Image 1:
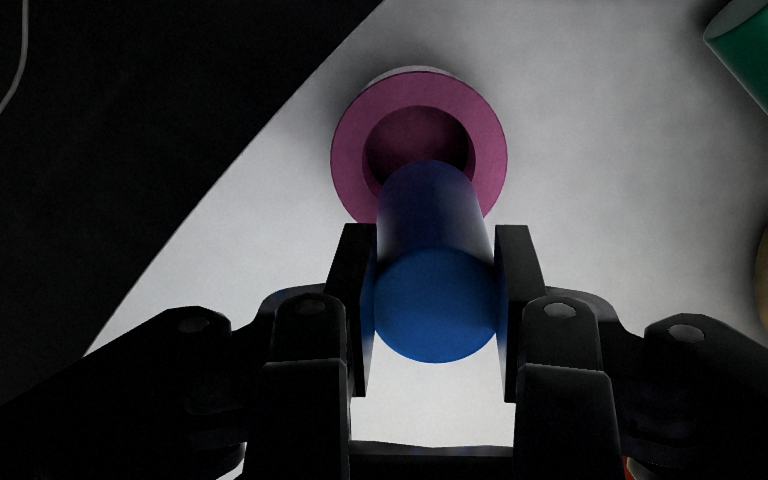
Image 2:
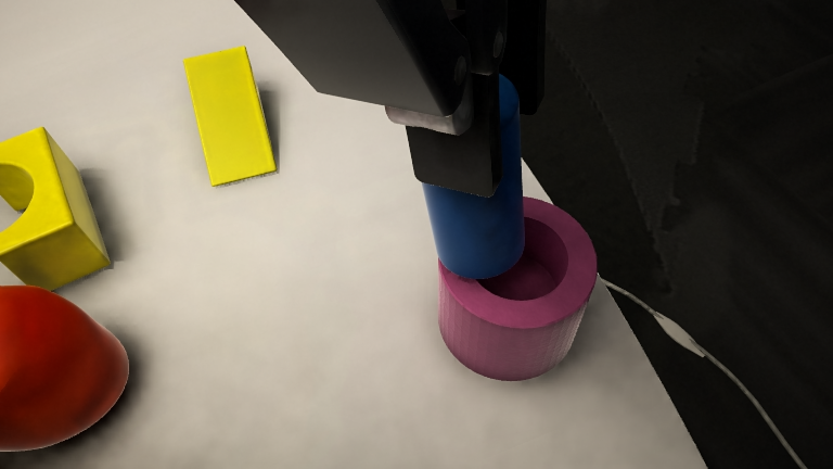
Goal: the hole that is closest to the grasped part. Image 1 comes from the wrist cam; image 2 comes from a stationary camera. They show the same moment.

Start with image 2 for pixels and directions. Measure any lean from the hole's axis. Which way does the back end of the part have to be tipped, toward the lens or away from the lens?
Toward the lens
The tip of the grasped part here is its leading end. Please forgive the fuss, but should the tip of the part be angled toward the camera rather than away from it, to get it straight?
No
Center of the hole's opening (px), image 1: [418, 162]
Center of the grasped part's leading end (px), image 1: [427, 205]
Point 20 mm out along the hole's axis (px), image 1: [420, 175]
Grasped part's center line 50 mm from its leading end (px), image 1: [432, 285]
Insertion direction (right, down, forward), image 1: [0.03, -0.28, 0.96]
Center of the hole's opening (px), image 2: [517, 256]
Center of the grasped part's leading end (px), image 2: [480, 244]
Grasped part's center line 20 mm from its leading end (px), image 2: [475, 204]
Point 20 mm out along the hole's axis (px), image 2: [524, 220]
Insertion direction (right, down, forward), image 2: [0.02, 0.58, 0.81]
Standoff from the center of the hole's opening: 3.3 mm
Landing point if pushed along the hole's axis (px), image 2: [479, 249]
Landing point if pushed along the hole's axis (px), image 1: [427, 203]
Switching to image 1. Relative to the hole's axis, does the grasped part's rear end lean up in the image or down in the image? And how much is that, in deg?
Down, 8 deg
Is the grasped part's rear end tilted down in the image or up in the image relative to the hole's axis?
Down
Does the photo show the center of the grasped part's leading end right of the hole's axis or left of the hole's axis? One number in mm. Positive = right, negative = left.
+2.7
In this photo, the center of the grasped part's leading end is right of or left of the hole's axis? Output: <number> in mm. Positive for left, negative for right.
-2.7
